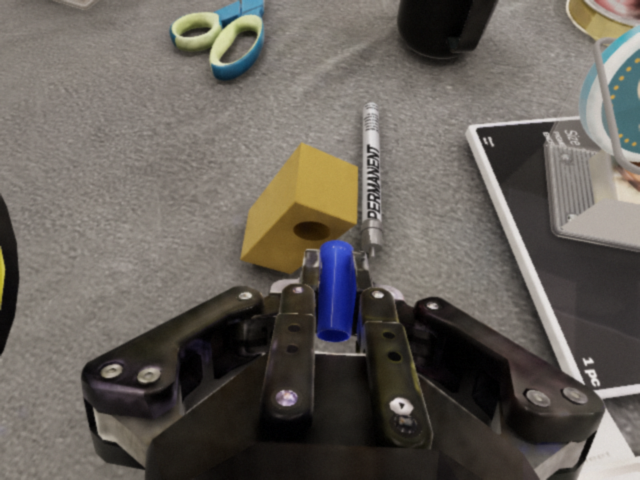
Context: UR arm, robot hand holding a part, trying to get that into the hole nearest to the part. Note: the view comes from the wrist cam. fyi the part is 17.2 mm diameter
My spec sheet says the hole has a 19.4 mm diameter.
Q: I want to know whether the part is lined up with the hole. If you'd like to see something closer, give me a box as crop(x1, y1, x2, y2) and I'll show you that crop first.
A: crop(230, 210, 430, 410)
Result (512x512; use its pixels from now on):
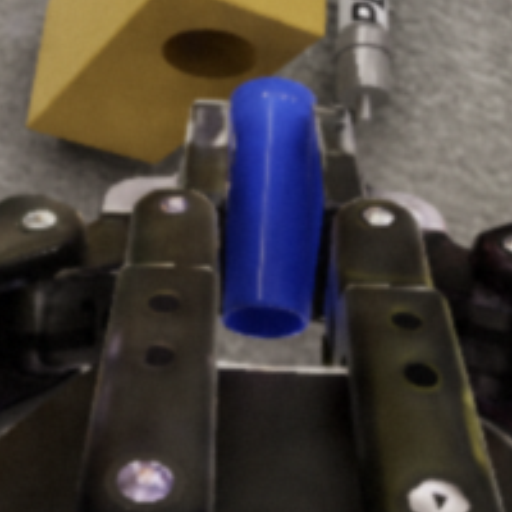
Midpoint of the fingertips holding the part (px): [270, 153]
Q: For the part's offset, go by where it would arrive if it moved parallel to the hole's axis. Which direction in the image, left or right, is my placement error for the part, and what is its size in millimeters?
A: Right, 13.0 mm
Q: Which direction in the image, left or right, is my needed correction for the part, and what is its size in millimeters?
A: Left, 13.0 mm
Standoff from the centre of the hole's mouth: 9.6 mm
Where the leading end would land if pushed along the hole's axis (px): [275, 58]
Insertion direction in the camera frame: [0.06, -0.87, 0.49]
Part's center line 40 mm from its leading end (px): [265, 293]
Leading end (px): [273, 100]
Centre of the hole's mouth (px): [210, 54]
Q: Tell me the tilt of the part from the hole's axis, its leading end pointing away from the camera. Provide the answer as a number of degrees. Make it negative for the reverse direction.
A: 6
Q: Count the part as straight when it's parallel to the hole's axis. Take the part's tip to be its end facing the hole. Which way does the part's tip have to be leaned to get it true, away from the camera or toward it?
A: Toward
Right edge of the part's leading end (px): [317, 103]
